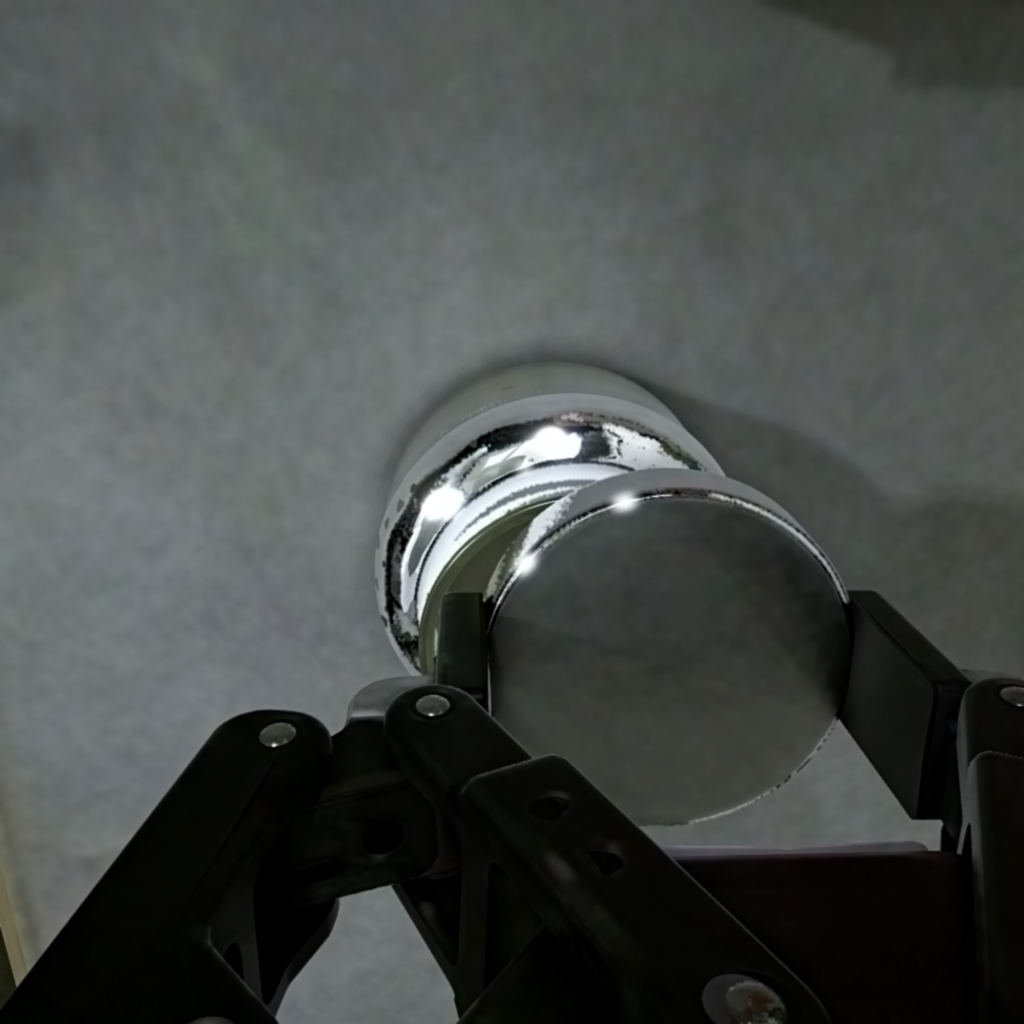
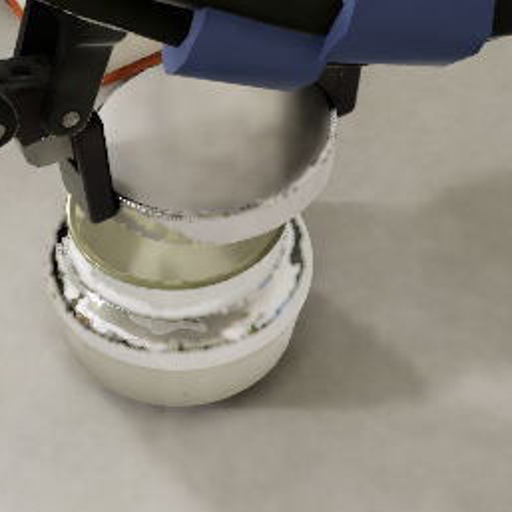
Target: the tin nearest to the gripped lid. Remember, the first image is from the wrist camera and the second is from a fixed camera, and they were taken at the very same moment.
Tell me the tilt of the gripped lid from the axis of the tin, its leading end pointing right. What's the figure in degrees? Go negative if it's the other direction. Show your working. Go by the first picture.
Leading end at [656, 637]
10 mm back along its center line: [666, 665]
If it were straight, that would be at [668, 668]
The difference has a component of 1.3 px left
At about 5.95 px/mm, that's 1.3 / 5.95 = 0.2 mm
Its tail end leans asin(0.2 / 10) = 1° that way, so its leading end points right
Answer: 1
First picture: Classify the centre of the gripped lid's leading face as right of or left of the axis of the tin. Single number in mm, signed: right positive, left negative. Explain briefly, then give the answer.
Leading end at [656, 637], tin at [582, 647]
Gap along the axis ≈ 6.0 mm
Pushed straight on, it lands at [649, 621]
Its miss has a component of 71.8 px right
Scale that way ≈ 5.41 px/mm
Offset = 71.8 / 5.41 = 13.3 mm
Answer: 13.3
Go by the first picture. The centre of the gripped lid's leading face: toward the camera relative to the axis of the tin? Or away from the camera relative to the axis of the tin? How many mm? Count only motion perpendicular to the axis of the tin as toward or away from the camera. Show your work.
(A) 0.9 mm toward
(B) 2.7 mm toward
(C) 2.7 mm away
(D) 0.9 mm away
The first picture: leading end at [656, 637], tin at [582, 647]
The second picture: leading end at [203, 158], tin at [171, 200]
Let g be the gap along the axis, d the offset away from the first picture's camera, and s the offset to the right in the first picture
s ≈ 13.3 mm
In the first picture it looks 1.7 mm out along the axis: 0.54 g + 0.84 d - 0.06 s = 1.7
In the second picture it looks 11.9 mm out along the axis: 0.62 g - 0.52 d + 0.58 s = 11.9
Solving: g = 6.0 mm, d = -0.9 mm
Answer: A
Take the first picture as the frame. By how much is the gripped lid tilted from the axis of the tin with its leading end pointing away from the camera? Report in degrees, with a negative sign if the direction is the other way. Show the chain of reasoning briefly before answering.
If it were straight, the gripped lid would be seen about 33° from end-on
It's seen about 29° from end-on
Its tail end leans 33 - 29 = 4° toward the camera, so its leading end points away from the camera
Answer: 4
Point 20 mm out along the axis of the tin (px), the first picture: [599, 710]
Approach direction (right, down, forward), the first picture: [-0.07, -0.39, 0.92]
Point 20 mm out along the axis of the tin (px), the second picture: [172, 153]
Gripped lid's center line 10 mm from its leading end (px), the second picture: [202, 133]
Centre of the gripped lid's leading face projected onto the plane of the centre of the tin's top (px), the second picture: [202, 171]
